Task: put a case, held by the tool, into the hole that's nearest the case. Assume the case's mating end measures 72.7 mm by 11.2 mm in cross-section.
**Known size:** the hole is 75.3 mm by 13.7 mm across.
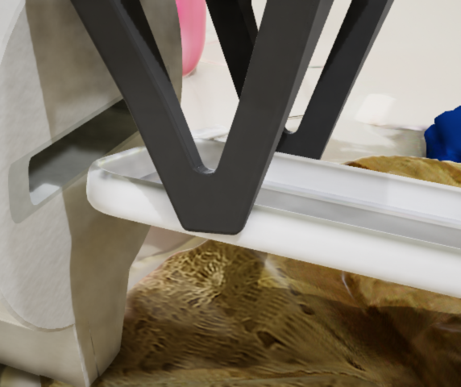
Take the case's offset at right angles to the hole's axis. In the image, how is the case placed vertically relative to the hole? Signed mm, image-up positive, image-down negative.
-6.9 mm

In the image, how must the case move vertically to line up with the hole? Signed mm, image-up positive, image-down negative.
+6.9 mm

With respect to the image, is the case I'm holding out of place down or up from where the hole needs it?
down

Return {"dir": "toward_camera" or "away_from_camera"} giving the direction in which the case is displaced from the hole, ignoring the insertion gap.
{"dir": "away_from_camera"}

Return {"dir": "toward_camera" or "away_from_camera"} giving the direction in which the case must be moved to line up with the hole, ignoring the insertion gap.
{"dir": "toward_camera"}

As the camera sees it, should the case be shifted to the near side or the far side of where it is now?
the near side

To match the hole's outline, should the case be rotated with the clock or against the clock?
against

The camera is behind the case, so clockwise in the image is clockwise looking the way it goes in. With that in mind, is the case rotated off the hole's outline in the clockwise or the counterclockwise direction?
It's rotated off in the clockwise direction.

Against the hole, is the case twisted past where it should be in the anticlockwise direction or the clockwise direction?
clockwise
